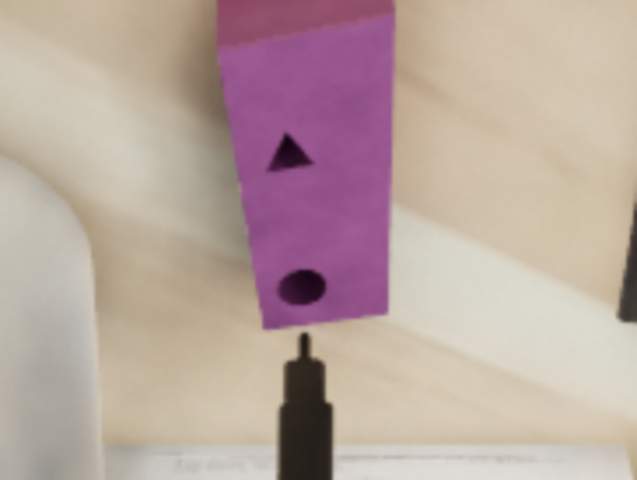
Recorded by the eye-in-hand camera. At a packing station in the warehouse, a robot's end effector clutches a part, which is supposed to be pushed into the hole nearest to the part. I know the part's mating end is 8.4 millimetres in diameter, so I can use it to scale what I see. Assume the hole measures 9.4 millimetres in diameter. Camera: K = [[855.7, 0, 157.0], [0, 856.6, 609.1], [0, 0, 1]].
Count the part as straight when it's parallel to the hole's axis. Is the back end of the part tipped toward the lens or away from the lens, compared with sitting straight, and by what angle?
Away from the lens, 17°

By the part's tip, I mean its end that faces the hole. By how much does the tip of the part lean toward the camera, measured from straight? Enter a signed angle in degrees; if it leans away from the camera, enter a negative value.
17°

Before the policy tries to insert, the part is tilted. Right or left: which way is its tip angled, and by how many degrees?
Right, 3 degrees

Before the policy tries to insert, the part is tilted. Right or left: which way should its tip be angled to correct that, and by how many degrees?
Left, 3 degrees

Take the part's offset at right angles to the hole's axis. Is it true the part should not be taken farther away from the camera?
Yes

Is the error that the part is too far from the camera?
Yes

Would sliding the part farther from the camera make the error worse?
Yes
